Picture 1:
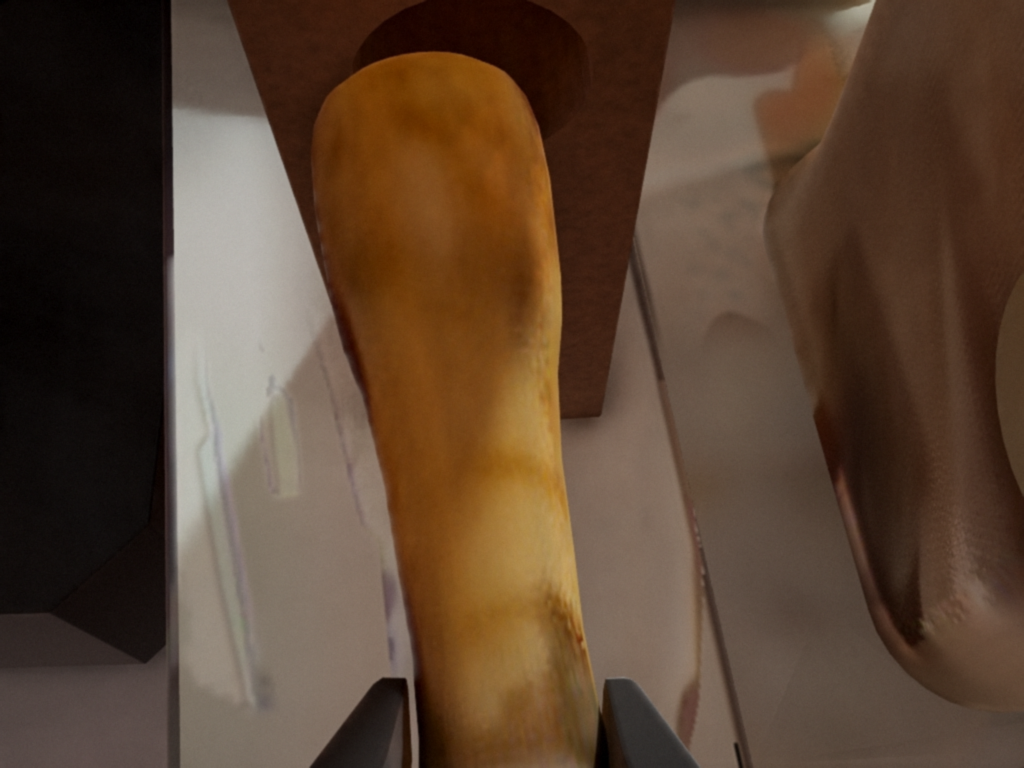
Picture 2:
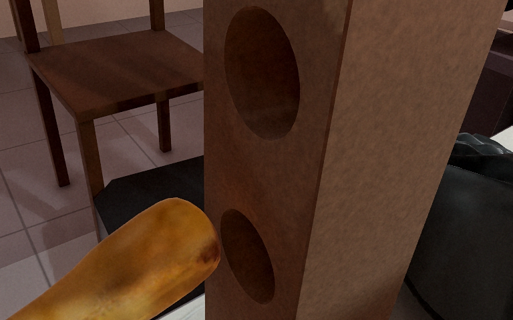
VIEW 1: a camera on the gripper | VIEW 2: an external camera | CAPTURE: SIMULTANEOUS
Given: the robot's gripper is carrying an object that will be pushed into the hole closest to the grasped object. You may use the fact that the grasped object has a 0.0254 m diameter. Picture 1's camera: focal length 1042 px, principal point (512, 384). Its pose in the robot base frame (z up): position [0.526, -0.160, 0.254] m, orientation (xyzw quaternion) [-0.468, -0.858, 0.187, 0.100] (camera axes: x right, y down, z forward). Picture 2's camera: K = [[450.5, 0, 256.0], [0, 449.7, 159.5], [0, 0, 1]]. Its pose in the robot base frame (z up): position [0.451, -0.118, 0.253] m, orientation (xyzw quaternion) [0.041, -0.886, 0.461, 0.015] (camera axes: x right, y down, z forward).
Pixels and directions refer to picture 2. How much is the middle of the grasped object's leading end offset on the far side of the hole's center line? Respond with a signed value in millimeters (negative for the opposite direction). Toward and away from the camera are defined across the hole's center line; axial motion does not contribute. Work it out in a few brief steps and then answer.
Picture 2: leading end at (207, 222), hole at (245, 256)
Picture 1: leading end at (416, 75), hole at (472, 84)
Let g be the gap along the axis, d the offset away from picture 2's camera, and s the offset downward in picture 2
s ≈ -13.4 mm
In picture 2 it looks 6.2 mm out along the axis: 0.92 g + 0.39 d + 0.02 s = 6.2
In picture 1 it looks -6.1 mm across the axis (right is positive): -0.65 d + 0.76 s = -6.1
Solving: g = 9.7 mm, d = -6.3 mm
So: -6.3
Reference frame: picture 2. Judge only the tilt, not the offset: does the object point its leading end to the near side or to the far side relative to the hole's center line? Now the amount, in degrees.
Near side, 10°
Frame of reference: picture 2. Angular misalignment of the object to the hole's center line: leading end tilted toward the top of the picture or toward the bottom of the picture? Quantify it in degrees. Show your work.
Leading end at (207, 222)
30 mm back along its center line: (113, 288)
If it were straight, that would be at (101, 262)
The difference has a component of 27.7 px toward the bottom of the picture
At about 3.92 px/mm, that's 27.7 / 3.92 = 7.1 mm
Its rear end leans asin(7.1 / 30) = 14° that way, so its leading end points toward the top of the picture
So: Up, 14°
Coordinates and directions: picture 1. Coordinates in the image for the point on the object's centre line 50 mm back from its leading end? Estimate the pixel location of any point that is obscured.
(480, 527)
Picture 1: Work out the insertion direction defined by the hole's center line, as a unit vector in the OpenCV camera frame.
[-0.07, -0.91, 0.41]
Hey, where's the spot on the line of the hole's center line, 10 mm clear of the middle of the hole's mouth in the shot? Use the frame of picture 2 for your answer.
(216, 269)
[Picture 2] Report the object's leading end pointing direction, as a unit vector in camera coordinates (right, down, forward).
[0.77, -0.53, 0.35]
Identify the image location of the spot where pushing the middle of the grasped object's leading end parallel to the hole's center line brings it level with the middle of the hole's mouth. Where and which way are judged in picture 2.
(236, 211)
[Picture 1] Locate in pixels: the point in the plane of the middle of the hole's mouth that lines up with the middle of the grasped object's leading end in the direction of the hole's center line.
(413, 8)
